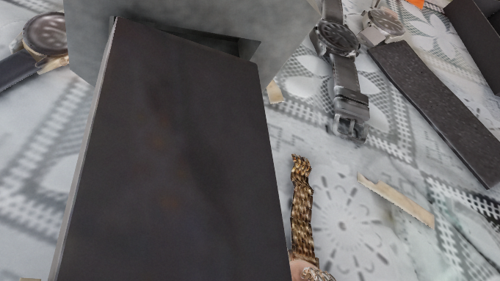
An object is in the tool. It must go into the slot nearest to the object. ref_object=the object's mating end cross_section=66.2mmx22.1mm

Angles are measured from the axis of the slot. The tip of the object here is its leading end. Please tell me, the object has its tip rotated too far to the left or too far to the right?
Too far to the right.

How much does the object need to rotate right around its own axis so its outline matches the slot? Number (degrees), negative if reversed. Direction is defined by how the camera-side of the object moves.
-11

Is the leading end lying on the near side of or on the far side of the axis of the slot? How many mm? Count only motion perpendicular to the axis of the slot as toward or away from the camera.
0 mm

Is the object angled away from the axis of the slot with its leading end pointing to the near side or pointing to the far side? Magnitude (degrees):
0°
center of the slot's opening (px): (182,47)
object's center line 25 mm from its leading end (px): (179,103)
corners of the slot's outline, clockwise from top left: (109,15), (261,41), (241,72), (107,52)
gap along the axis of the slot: 5 mm
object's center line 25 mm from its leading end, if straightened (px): (182,102)
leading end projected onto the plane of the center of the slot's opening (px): (182,47)
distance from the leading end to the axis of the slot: 0 mm
